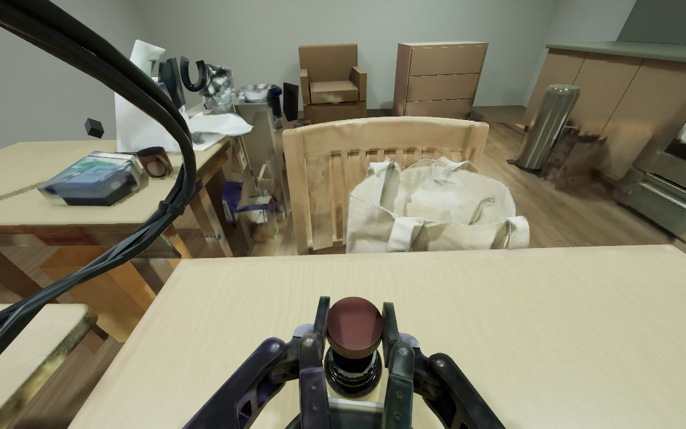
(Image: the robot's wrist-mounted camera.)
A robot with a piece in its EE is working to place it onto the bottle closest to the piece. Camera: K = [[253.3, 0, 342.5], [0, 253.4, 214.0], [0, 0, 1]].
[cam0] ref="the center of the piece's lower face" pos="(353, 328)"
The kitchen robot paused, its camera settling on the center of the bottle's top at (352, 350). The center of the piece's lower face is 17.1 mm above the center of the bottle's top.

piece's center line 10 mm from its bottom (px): (354, 321)
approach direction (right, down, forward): [0.03, 0.80, 0.60]
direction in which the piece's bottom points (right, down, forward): [-0.04, 0.79, 0.61]
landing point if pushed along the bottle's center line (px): (353, 340)
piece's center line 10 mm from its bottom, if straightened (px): (353, 321)
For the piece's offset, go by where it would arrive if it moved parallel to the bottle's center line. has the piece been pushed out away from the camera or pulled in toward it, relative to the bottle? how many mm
pushed out away from the camera, 7.1 mm
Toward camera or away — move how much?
7.1 mm toward the camera.
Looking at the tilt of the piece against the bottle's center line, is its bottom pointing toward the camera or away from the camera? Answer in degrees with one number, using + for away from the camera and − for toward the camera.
+1
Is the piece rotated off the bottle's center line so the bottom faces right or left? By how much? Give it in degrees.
4° left
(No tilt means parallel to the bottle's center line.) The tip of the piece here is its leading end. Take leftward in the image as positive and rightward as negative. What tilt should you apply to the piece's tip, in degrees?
-4°
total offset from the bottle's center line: 0.72 cm
